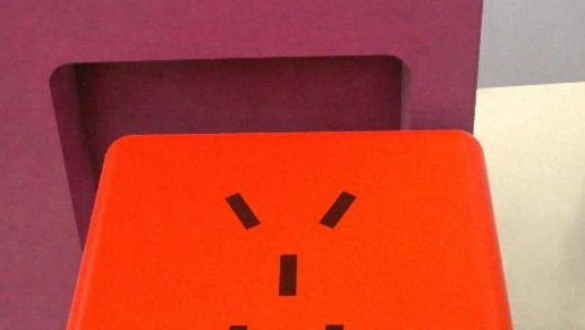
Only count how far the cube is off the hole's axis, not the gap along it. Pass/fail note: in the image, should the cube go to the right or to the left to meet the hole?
To the left
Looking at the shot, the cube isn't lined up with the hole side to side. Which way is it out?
Right
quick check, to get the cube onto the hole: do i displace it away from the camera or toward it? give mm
toward the camera, 3 mm
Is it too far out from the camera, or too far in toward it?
Too far out from the camera, 3 mm.
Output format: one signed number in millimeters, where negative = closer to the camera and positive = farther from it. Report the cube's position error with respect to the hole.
3
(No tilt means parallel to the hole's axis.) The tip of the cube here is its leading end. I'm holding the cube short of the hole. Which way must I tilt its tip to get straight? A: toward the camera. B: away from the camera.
B
